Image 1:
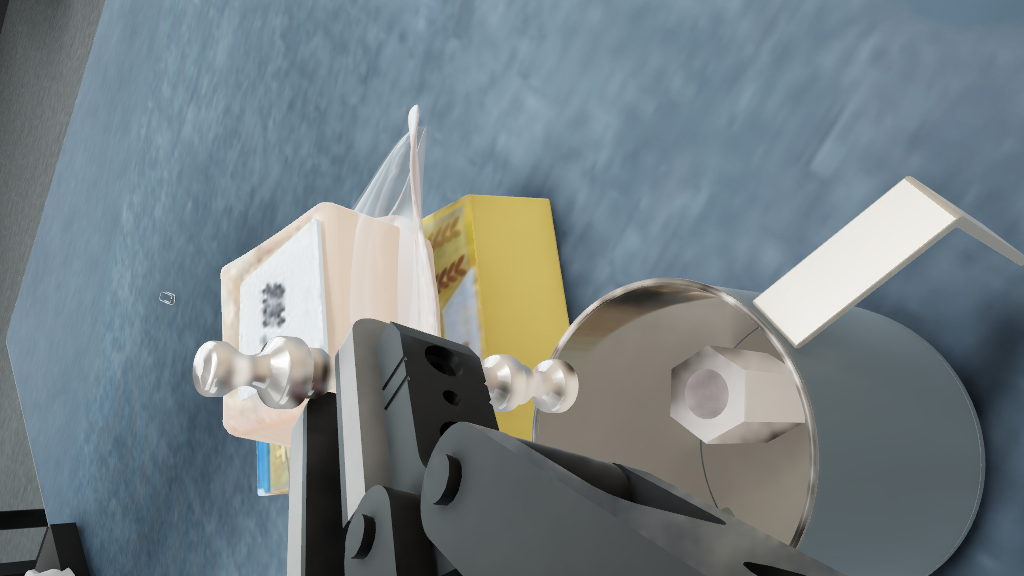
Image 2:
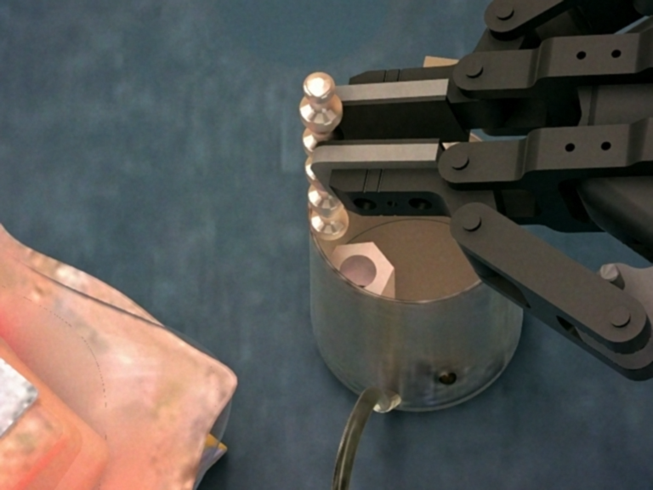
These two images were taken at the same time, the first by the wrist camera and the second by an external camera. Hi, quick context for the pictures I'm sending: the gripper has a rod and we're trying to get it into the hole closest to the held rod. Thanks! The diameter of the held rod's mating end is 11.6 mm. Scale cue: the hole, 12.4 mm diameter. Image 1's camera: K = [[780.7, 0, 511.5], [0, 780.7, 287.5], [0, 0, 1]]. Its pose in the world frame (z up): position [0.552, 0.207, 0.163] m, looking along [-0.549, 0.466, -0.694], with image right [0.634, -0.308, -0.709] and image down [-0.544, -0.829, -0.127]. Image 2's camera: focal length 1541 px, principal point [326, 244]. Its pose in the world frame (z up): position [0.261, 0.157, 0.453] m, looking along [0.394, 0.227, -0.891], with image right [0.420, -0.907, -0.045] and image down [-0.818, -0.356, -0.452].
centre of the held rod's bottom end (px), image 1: [560, 386]
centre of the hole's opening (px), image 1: [706, 394]
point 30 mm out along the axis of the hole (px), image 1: [634, 389]
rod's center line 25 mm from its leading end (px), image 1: [475, 381]
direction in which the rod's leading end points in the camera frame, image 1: [0.71, 0.12, 0.70]
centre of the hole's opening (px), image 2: [357, 271]
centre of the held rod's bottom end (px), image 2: [329, 224]
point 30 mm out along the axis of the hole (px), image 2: [355, 230]
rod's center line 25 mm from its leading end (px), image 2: [326, 185]
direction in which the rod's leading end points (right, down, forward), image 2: [0.04, 0.45, 0.89]
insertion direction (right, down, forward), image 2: [0.05, 0.45, 0.89]
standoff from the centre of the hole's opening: 44.3 mm
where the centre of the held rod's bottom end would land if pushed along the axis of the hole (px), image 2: [335, 286]
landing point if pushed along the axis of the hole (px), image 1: [674, 393]
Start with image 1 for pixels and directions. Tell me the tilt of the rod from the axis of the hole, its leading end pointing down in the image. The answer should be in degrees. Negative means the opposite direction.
0
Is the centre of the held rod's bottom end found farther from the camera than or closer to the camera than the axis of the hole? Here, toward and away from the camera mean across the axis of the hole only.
farther
